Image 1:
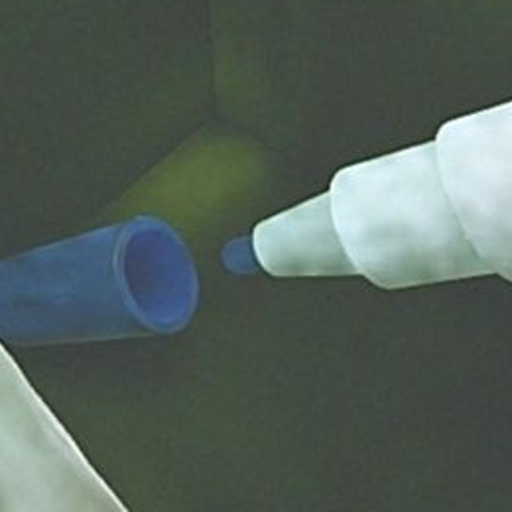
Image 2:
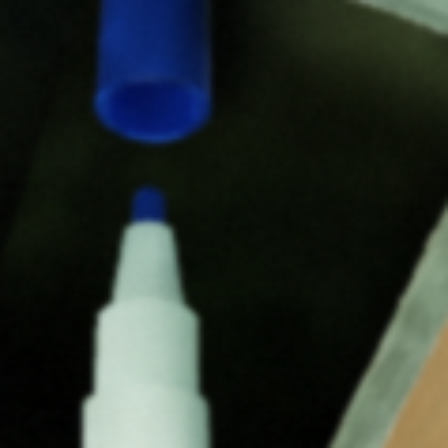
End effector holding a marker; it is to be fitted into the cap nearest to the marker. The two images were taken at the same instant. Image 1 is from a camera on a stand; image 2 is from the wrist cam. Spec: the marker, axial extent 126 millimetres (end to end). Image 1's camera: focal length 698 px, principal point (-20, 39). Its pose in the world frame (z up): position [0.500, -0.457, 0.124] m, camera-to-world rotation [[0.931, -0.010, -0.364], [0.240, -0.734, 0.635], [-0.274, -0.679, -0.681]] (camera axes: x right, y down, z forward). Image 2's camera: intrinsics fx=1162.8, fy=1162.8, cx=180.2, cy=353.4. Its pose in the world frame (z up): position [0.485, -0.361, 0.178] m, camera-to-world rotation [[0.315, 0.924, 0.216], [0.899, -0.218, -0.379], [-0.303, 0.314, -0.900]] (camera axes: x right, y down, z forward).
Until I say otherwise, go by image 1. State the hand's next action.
It's lined up and straight, so slide it straight in.
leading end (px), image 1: (230, 258)
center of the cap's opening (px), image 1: (158, 273)
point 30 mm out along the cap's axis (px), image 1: (369, 232)
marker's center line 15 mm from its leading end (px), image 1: (343, 232)
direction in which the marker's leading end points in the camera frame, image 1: [-0.52, 0.41, 0.75]
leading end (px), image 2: (149, 192)
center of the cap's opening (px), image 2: (153, 110)
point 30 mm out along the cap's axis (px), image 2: (148, 319)
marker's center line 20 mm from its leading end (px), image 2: (147, 335)
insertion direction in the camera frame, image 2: [0.01, -0.92, 0.38]
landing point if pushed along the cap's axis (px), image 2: (151, 109)
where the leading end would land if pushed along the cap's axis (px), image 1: (156, 272)
